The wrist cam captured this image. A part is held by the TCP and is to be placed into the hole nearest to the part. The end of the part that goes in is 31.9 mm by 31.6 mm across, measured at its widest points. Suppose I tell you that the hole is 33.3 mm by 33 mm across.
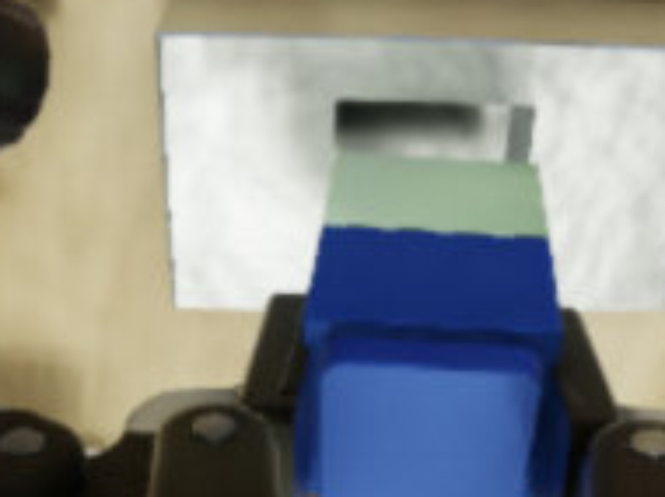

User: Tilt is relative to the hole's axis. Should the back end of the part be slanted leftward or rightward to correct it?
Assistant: It should be slanted rightward.
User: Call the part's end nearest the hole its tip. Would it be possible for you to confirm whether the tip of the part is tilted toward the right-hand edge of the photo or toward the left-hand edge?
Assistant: It is tilted toward the right-hand edge.
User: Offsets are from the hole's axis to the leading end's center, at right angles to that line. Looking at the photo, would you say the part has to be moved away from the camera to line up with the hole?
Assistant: No
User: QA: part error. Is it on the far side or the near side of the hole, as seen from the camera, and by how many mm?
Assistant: Far side, 2.9 mm
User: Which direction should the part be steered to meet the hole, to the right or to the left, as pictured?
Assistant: It should be steered to the right.
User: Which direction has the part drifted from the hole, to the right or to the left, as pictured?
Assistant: It has drifted to the left.
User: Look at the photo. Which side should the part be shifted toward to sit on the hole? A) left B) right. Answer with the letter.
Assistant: B
